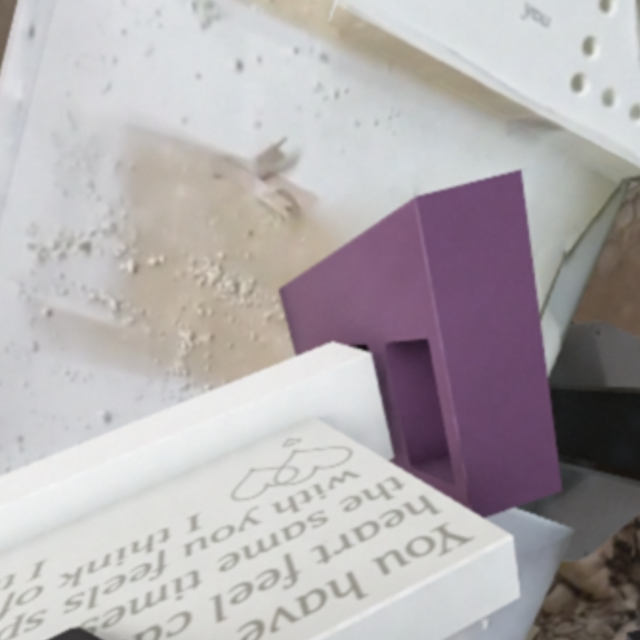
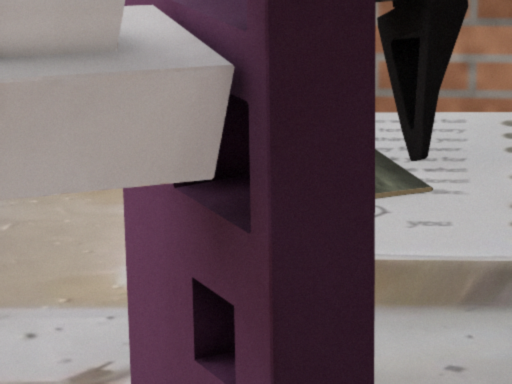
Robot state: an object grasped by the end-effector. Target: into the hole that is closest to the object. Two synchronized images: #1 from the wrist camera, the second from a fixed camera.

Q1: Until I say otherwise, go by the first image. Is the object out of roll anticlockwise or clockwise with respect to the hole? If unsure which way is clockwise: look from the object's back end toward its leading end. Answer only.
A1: Clockwise
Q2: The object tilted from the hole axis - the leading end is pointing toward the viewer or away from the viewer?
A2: Away
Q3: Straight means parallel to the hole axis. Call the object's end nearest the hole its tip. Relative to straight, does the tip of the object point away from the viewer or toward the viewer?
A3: away
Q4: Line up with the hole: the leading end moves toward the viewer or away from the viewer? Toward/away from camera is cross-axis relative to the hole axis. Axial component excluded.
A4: Away
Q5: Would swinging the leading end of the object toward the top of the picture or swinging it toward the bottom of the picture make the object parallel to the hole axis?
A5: Down
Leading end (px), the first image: [364, 398]
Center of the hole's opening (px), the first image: [365, 400]
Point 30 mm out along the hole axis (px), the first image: [304, 419]
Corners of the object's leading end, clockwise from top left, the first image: [333, 340], [372, 351], [395, 458], [357, 436]
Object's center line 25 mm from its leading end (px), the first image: [312, 421]
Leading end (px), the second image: [183, 90]
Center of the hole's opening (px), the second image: [209, 146]
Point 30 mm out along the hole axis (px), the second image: [114, 163]
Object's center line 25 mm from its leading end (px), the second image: [107, 95]
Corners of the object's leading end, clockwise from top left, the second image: [153, 3], [236, 65], [215, 180], [135, 113]
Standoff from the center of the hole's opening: 5.8 mm
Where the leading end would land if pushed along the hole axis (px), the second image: [202, 87]
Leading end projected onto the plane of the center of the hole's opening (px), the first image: [376, 394]
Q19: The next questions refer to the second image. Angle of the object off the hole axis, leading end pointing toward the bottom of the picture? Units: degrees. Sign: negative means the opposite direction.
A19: 4.0
